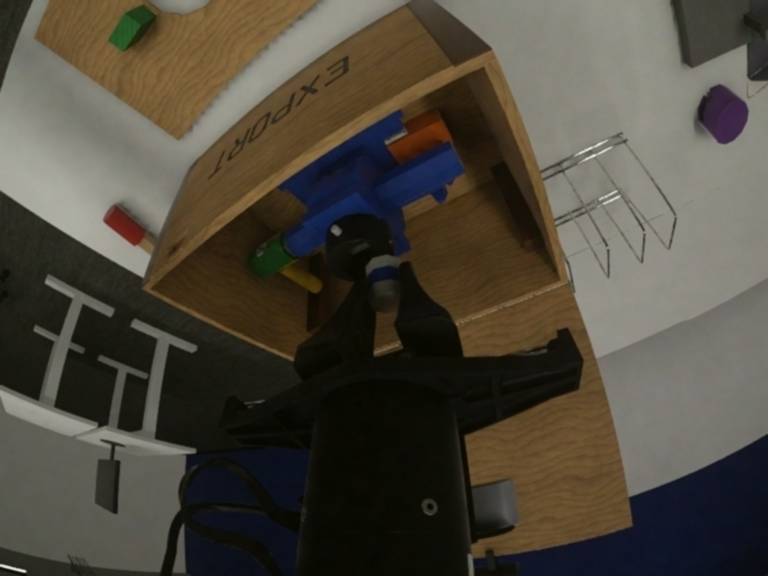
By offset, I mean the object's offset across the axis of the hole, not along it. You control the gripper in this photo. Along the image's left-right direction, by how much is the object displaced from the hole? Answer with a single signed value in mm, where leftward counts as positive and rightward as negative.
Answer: -14.9 mm
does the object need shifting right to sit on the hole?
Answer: no
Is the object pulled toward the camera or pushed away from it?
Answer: pulled
